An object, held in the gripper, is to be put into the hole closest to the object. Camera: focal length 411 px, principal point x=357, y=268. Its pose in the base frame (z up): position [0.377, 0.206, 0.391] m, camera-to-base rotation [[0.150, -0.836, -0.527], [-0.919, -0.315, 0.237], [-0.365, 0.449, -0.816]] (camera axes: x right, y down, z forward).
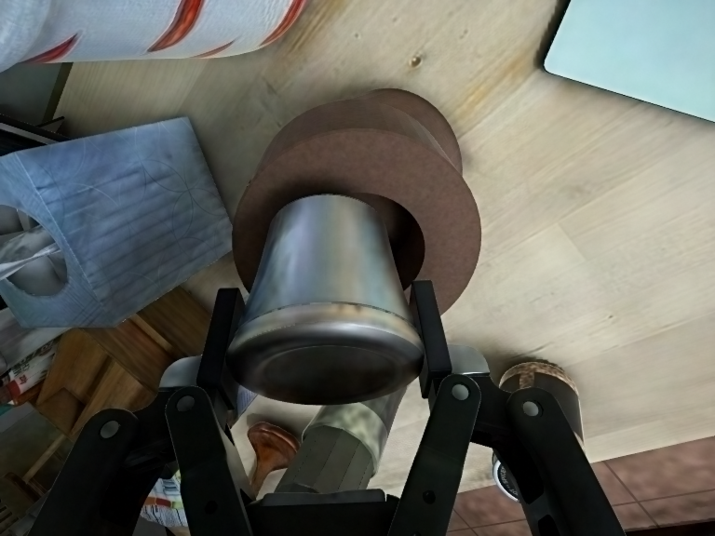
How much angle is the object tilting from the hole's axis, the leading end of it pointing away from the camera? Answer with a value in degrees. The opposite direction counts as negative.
-20.7
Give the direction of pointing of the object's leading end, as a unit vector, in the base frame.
[0.35, 0.43, -0.83]
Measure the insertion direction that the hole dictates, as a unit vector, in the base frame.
[0.00, 0.40, -0.91]
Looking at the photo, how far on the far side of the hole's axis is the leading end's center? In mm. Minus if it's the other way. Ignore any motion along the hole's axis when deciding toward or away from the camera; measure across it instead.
-16.7
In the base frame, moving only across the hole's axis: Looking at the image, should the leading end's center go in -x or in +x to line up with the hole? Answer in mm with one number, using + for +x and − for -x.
-14.6
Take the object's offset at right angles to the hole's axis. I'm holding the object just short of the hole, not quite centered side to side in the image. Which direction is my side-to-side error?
Leftward.
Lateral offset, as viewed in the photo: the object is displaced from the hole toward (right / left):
Left
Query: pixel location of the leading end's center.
x=328, y=236
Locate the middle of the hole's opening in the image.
x=357, y=255
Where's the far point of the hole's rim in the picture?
x=357, y=308
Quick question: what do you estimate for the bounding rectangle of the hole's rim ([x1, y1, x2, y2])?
[290, 192, 425, 307]
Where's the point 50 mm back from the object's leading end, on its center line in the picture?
x=328, y=346
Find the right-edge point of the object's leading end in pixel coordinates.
x=386, y=234
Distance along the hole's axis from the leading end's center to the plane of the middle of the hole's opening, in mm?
12.2 mm
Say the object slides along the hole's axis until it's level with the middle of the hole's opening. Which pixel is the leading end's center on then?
x=328, y=223
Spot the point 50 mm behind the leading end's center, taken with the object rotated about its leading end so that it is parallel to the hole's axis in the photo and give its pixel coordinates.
x=324, y=311
